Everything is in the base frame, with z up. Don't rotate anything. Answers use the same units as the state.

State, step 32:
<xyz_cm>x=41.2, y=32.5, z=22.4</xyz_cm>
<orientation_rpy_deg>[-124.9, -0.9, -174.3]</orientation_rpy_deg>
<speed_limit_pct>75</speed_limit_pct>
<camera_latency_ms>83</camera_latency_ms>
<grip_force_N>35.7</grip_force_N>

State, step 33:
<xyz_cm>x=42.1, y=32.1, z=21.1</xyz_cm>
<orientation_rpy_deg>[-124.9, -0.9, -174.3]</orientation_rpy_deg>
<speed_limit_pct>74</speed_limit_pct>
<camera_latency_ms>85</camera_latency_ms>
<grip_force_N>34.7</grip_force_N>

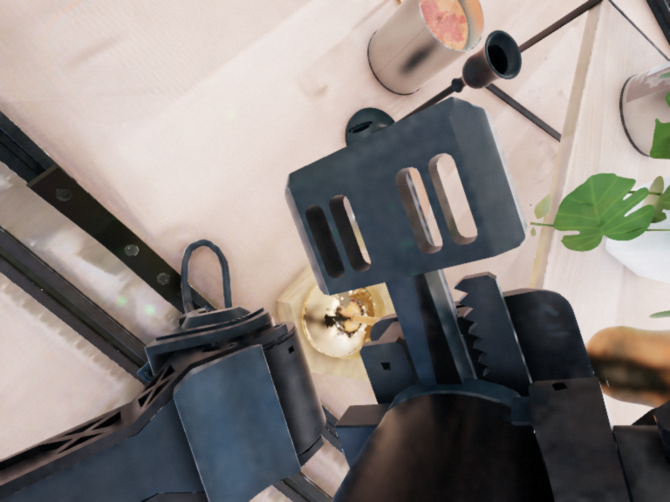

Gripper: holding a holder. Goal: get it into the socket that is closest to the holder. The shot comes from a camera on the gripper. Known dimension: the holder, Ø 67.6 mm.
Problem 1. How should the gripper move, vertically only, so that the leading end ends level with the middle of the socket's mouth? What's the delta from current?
x=0.0, y=0.0, z=-0.1
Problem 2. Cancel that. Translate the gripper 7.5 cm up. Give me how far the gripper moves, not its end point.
x=0.0, y=0.0, z=7.5
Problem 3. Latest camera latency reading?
85 ms
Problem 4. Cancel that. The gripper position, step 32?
x=41.2, y=32.5, z=22.4
